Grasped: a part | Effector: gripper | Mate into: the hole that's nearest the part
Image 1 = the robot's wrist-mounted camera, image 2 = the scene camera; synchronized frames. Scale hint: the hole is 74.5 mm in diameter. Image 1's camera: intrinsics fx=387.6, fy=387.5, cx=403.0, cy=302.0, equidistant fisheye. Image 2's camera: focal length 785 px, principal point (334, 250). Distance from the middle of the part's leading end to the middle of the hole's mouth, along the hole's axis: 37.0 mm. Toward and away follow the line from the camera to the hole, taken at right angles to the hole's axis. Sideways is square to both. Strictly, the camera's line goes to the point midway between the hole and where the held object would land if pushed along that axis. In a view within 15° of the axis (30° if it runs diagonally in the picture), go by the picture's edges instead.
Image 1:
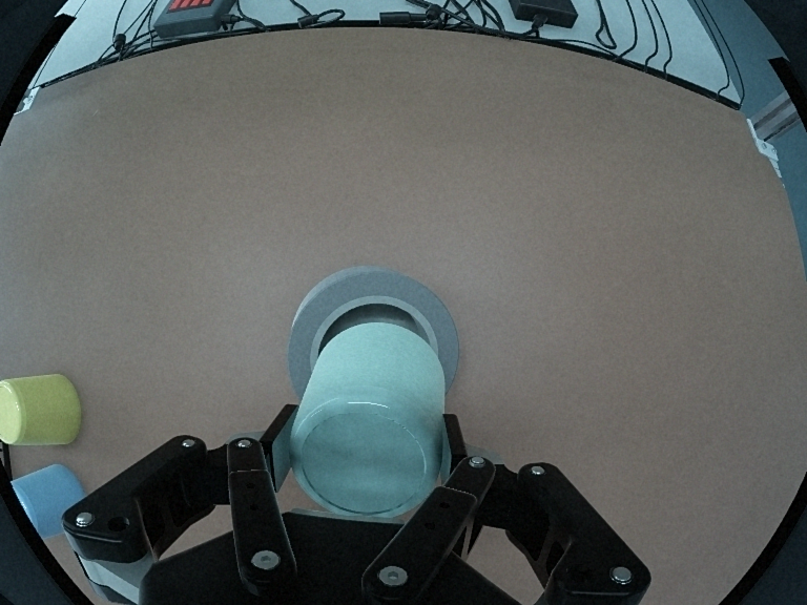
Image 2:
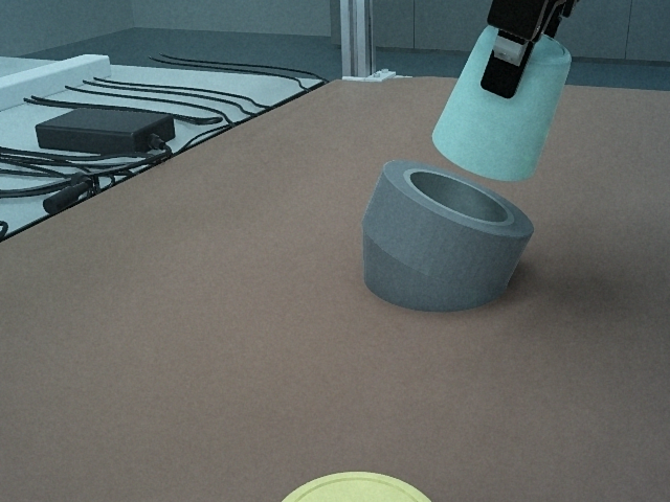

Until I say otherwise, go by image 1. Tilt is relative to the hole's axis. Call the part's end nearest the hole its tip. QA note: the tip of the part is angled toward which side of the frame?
Right

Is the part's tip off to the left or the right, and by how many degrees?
The right, 11.7°

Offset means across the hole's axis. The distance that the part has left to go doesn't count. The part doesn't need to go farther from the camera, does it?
No, it doesn't.

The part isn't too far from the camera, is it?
Yes, it is.

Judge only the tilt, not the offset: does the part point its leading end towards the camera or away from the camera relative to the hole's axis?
away
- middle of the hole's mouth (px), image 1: (375, 360)
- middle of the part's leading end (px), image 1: (378, 386)
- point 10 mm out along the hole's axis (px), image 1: (378, 365)
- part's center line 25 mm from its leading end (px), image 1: (374, 405)
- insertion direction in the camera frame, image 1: [-0.21, -0.18, 0.96]
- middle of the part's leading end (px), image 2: (483, 151)
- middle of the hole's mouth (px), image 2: (458, 195)
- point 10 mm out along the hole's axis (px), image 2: (464, 183)
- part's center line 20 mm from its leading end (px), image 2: (494, 125)
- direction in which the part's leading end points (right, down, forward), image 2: [-0.24, 0.78, 0.57]
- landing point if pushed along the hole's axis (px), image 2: (461, 199)
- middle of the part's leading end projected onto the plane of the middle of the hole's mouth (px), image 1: (369, 364)

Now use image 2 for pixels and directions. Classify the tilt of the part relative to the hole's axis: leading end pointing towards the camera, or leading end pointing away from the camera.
away

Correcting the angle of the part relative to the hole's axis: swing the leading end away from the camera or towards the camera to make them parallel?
towards
